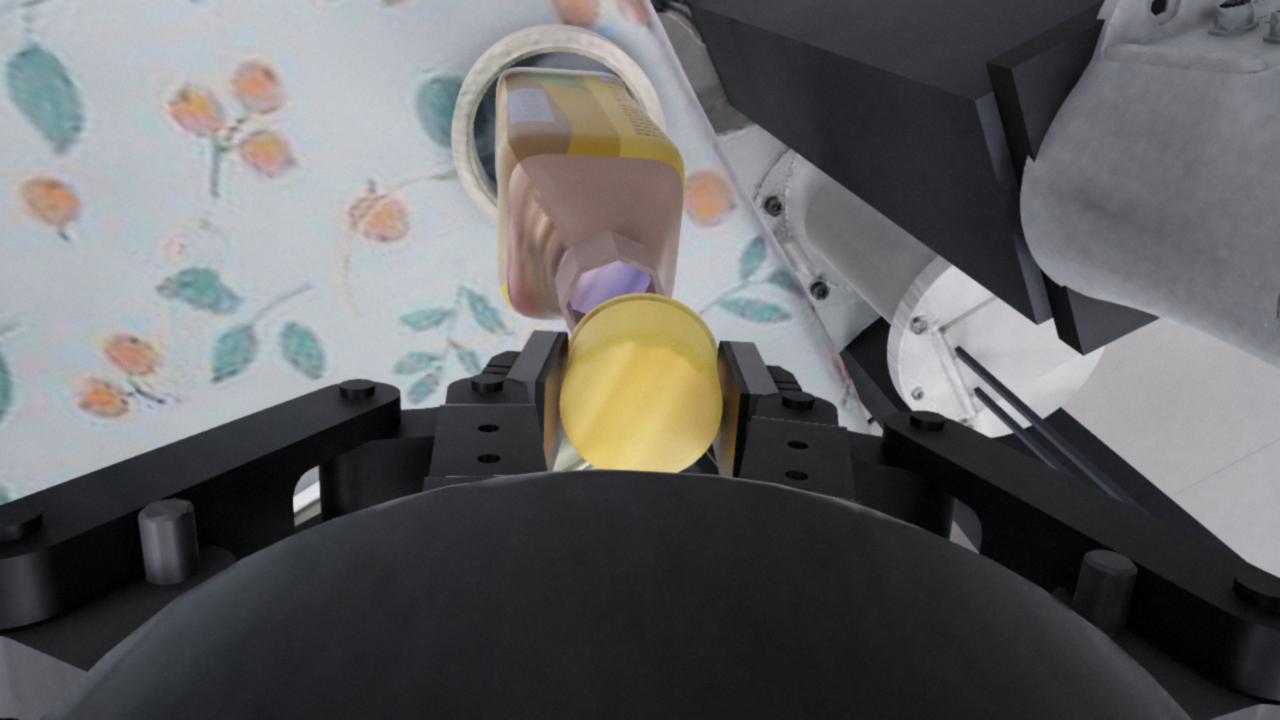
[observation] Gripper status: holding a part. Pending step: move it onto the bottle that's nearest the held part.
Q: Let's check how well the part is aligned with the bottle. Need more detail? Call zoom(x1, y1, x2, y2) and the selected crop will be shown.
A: zoom(450, 220, 780, 550)
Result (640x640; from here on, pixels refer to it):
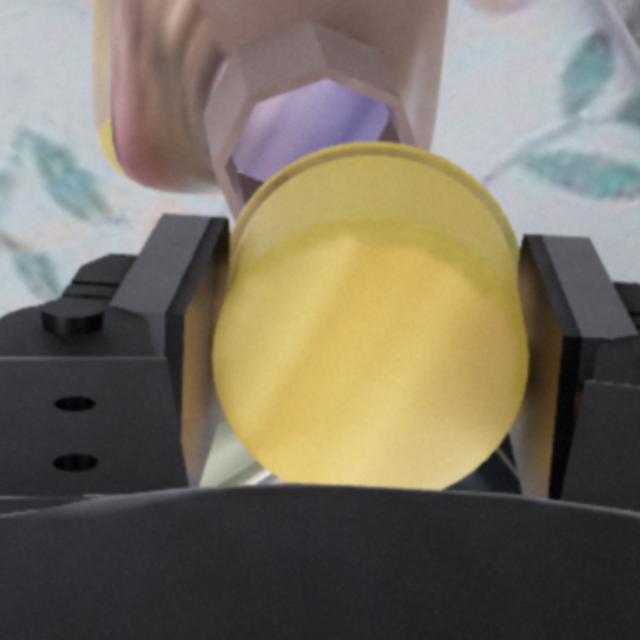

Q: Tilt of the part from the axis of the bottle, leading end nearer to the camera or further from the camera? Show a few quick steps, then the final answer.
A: Leading end at (372,283)
20 mm back along its center line: (369,363)
If it were straight, that would be at (403,376)
The difference has a component of 21.3 px nearer to the camera
At about 8.79 px/mm, that's 21.3 / 8.79 = 2.4 mm
Its back end leans asin(2.4 / 20) = 7° that way, so its leading end points further from the camera
Final answer: further

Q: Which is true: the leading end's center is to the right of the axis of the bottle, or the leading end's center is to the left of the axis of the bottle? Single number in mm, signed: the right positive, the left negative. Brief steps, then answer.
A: Leading end at (372,283), bottle at (320,169)
Gap along the axis ≈ 32.3 mm
Pushed straight on, it lands at (333,168)
Its miss has a component of 13.2 px to the right
Scale that way ≈ 7.95 px/mm
Offset = 13.2 / 7.95 = 1.7 mm
Final answer: 1.7

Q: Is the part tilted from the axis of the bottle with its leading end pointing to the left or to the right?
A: right
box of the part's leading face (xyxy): [222, 140, 522, 418]
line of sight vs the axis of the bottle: 24 degrees
